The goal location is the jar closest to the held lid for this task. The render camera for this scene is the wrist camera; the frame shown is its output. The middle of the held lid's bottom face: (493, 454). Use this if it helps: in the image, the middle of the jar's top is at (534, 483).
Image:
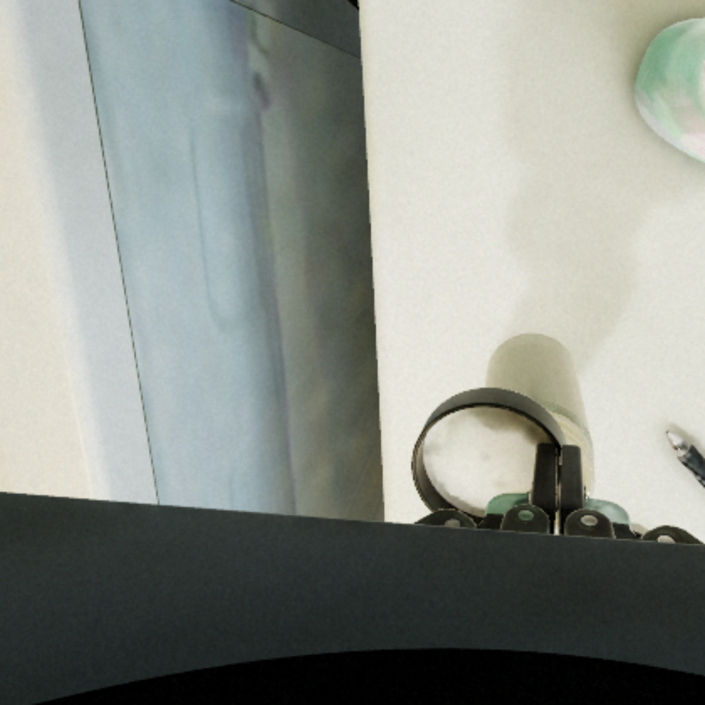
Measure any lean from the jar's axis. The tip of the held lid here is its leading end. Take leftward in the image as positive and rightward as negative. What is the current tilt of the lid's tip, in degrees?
-5°

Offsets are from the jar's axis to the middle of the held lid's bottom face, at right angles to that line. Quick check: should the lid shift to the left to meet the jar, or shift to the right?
It should shift to the right.

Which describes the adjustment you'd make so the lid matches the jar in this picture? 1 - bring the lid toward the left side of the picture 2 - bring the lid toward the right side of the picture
2

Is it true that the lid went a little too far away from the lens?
No

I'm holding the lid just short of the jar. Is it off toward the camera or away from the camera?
It's off toward the camera.

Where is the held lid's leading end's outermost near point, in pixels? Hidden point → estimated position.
(493, 384)

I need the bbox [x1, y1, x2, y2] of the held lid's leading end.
[420, 386, 568, 516]

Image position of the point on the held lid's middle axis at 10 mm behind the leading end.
(490, 469)

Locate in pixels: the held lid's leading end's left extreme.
(420, 449)

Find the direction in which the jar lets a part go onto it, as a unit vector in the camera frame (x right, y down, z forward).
[0.02, -0.31, 0.95]

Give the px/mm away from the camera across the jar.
2.4

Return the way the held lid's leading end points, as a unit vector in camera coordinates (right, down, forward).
[0.11, -0.31, 0.94]

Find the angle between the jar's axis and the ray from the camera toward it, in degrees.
32 degrees

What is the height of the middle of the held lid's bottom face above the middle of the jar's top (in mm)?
7.6 mm

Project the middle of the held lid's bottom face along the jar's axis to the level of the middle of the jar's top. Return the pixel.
(494, 443)
